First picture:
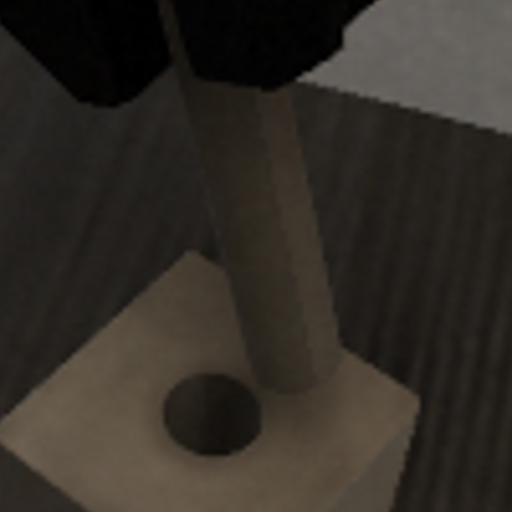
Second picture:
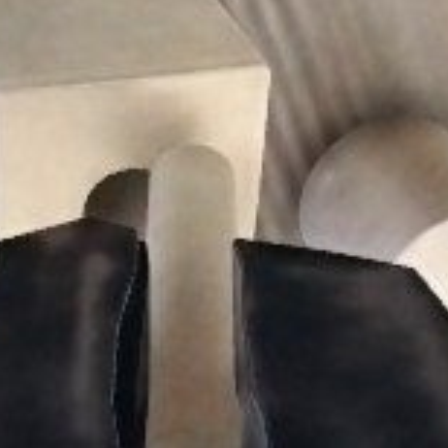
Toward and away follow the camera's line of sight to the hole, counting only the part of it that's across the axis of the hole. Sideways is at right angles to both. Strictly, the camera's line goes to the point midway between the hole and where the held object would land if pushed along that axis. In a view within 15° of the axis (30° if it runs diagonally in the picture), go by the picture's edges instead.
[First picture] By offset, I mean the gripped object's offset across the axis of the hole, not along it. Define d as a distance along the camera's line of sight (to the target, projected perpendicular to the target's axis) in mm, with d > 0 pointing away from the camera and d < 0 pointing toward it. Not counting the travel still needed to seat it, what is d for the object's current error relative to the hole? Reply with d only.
2.9
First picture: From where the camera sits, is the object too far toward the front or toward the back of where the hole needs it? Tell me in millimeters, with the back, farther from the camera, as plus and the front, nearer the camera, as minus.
+2.9 mm
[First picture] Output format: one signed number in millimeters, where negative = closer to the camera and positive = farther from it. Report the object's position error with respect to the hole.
2.9
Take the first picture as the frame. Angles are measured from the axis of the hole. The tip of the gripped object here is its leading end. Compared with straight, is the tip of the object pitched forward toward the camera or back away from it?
The tip is pitched forward toward the camera.
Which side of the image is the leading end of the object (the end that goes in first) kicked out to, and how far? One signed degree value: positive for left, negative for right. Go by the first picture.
-17°
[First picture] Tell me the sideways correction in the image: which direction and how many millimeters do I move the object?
Left, 7.0 mm
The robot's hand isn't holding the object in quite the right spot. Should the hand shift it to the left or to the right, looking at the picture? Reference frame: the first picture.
It should shift it to the left.
